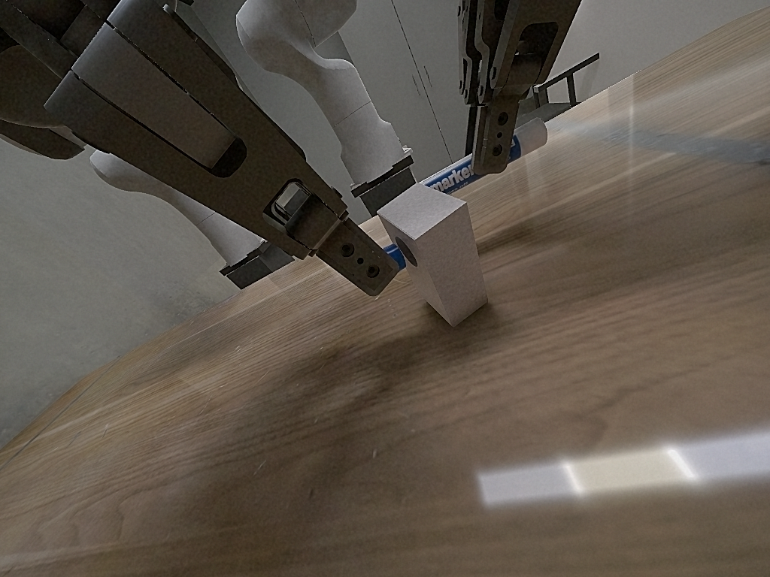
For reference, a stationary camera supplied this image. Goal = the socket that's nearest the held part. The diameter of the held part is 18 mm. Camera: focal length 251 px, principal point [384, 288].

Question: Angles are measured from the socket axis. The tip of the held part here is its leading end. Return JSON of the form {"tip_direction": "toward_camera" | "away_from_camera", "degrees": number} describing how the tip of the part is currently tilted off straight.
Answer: {"tip_direction": "away_from_camera", "degrees": 4}
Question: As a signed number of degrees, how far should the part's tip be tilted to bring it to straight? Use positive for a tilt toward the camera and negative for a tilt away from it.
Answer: +4°
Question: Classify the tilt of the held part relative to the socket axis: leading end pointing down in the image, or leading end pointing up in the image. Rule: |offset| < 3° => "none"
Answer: down
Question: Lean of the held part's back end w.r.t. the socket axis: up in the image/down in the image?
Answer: up
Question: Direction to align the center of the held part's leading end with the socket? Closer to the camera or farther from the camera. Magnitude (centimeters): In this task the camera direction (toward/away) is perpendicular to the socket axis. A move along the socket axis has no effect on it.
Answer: Hard to tell from this view: somewhere between 1.3 cm closer and 0.1 cm closer. A closer look or another angle would help.
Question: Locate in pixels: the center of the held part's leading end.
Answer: [399, 255]
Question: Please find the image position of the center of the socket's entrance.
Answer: [406, 251]
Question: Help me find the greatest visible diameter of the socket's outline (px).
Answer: 37
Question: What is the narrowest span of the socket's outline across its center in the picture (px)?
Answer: 8
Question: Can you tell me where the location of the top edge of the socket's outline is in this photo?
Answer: [395, 236]
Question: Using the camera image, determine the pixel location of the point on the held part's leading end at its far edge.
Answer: [396, 257]
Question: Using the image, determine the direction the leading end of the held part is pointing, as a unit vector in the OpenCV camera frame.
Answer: [0.86, -0.49, 0.14]
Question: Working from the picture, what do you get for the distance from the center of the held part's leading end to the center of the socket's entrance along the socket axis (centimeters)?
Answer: 0.3
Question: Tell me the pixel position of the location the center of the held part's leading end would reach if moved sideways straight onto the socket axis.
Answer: [401, 255]
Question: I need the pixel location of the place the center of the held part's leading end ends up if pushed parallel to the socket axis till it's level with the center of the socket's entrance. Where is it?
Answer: [403, 252]
